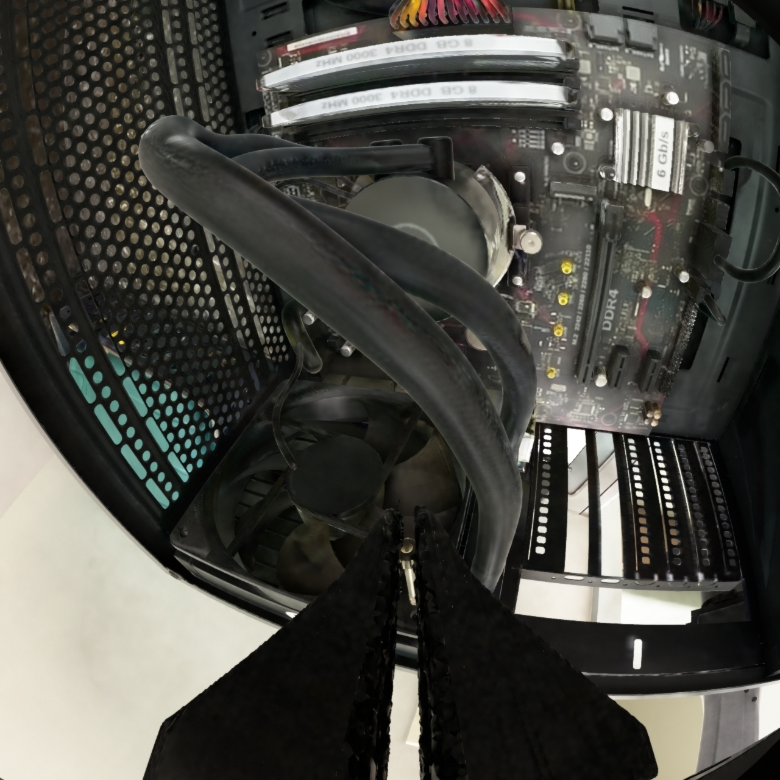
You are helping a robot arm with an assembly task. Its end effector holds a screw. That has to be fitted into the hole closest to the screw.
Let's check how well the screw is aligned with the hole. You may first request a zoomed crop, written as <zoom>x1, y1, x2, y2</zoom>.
<zoom>380, 540, 480, 640</zoom>
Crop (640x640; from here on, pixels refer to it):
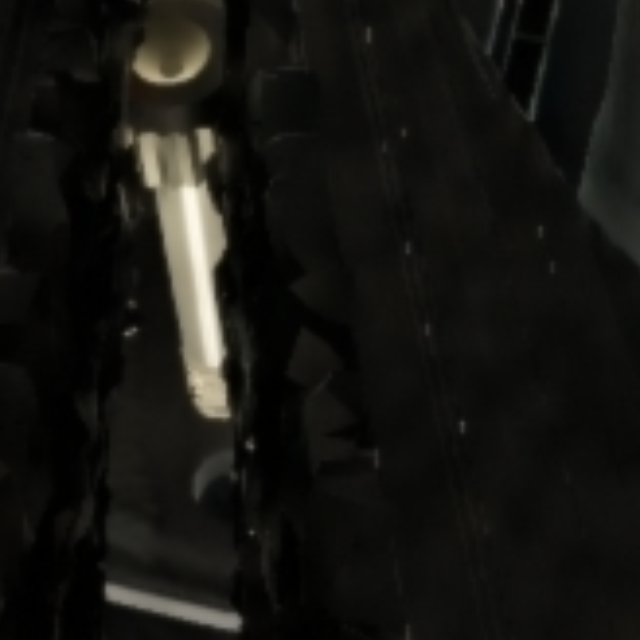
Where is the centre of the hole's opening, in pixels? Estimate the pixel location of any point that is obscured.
(235, 485)
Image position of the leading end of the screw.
(223, 393)
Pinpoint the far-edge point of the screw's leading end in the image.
(219, 365)
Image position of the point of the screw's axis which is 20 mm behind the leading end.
(196, 224)
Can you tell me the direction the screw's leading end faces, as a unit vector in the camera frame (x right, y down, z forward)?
[0.11, 0.82, 0.56]
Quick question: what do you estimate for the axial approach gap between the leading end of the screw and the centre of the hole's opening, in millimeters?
1.2 mm
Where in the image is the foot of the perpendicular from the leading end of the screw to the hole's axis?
(234, 478)
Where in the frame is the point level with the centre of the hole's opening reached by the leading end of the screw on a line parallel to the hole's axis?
(224, 400)
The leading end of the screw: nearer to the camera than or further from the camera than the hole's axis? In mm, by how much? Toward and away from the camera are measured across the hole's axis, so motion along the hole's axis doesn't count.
further, 5.1 mm
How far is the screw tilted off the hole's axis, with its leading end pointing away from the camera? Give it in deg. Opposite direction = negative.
-4
